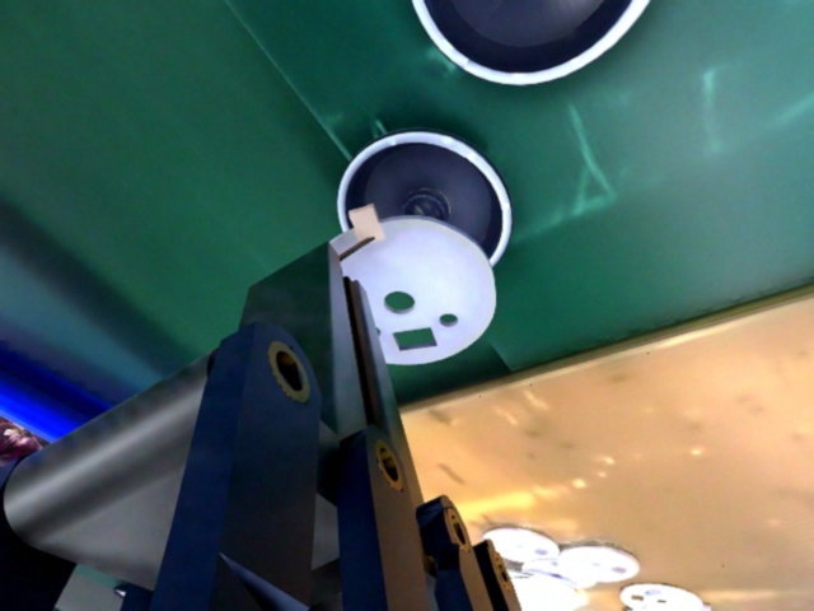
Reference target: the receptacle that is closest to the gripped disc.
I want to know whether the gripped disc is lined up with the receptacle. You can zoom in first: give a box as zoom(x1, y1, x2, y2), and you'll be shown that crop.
zoom(180, 20, 600, 440)
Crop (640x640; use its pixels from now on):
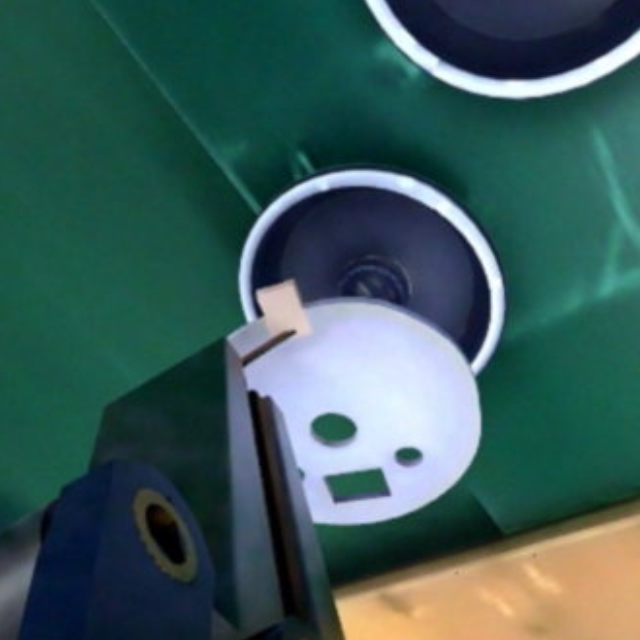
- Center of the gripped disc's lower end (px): [328, 417]
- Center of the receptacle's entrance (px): [367, 306]
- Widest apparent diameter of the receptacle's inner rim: 242 px
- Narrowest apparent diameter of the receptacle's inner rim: 208 px
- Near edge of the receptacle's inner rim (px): [409, 195]
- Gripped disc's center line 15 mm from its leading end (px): [320, 477]
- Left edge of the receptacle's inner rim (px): [254, 261]
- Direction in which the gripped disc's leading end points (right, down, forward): [0.08, -0.70, 0.71]
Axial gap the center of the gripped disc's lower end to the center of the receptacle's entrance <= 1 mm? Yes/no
No
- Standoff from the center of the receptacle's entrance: 51.0 mm
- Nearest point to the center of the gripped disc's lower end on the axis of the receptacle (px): [315, 439]
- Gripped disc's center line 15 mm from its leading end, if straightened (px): [308, 472]
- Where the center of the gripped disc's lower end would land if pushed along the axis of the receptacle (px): [379, 285]
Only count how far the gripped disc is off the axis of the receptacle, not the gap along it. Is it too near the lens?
Yes
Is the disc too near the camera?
Yes
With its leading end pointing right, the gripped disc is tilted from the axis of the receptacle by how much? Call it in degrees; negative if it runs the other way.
-9
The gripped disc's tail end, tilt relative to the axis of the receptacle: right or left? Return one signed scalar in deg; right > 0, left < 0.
9
